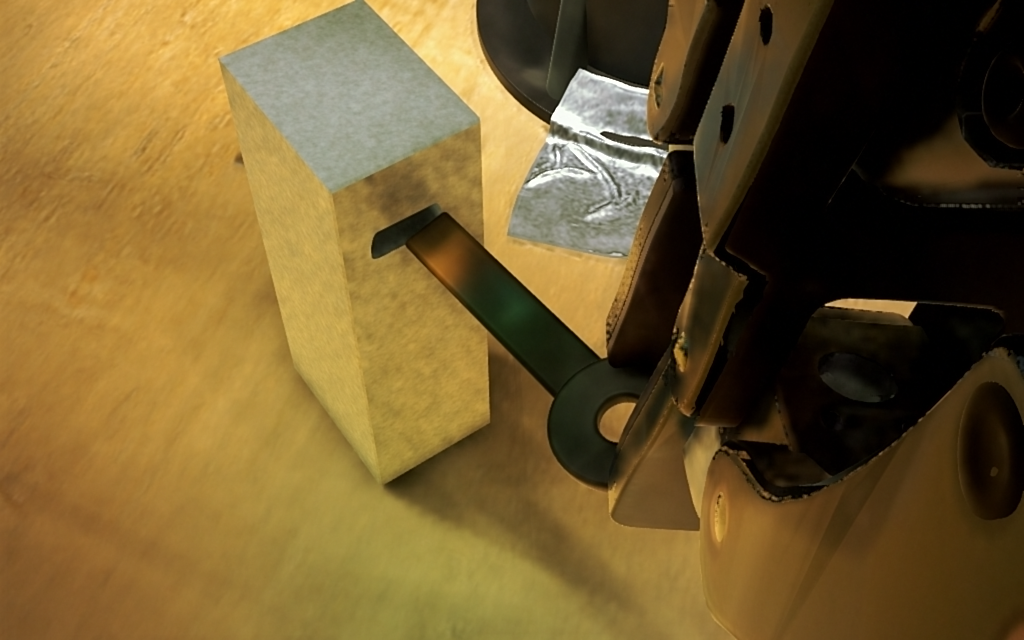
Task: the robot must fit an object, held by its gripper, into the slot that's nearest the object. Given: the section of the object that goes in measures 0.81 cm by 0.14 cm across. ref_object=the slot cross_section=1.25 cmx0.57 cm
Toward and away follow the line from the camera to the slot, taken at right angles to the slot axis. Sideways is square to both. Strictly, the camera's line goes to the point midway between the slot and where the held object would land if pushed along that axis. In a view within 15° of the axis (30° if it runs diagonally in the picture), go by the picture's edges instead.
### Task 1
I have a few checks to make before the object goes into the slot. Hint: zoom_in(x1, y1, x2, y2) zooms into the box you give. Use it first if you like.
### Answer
zoom_in(330, 130, 600, 400)
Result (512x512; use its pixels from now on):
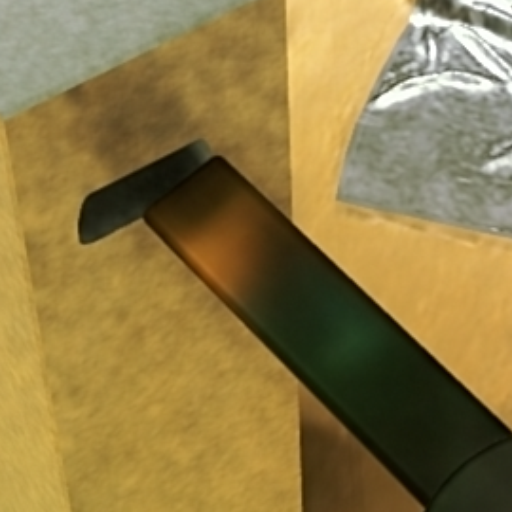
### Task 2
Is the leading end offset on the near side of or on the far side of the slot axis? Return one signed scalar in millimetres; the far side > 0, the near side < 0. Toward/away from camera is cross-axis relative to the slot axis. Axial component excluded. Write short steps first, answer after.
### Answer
Leading end at (177, 183), slot at (145, 191)
Gap along the axis ≈ 2.0 mm
Pushed straight in, it lands at (164, 167)
Its miss has a component of 5.9 px to the near side
Scale that way ≈ 7.68 px/mm
Offset = 5.9 / 7.68 = 0.8 mm
Answer: -0.8
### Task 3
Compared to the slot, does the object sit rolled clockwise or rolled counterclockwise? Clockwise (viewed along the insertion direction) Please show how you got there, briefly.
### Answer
Across its leading end, its midline runs from (138, 214) to (217, 151)
Matched to the slot, that would run from (135, 206) to (219, 160)
So it's rolled about 15° counterclockwise
Answer: Counterclockwise
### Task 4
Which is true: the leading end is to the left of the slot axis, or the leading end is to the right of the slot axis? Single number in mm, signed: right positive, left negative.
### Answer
2.3
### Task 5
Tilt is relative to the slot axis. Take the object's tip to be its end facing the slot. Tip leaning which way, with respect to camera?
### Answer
Away from the camera.
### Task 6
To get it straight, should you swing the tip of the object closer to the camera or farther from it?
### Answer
closer
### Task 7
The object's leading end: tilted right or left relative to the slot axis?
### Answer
Left
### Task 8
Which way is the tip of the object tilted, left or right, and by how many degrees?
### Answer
Left, 4 degrees
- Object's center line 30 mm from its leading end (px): (417, 414)
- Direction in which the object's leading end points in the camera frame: [-0.60, -0.58, 0.55]
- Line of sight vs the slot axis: 54 deg
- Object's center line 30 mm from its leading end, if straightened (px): (404, 441)
